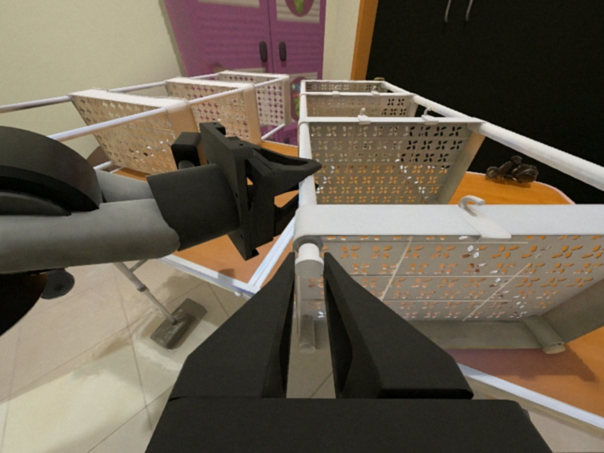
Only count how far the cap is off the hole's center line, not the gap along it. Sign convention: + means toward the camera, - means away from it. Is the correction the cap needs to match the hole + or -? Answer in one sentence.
The correction is +.
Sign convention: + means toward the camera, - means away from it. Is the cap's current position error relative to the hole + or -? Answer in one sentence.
The error is -.
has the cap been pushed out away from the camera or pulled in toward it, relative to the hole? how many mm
pushed out away from the camera, 2 mm
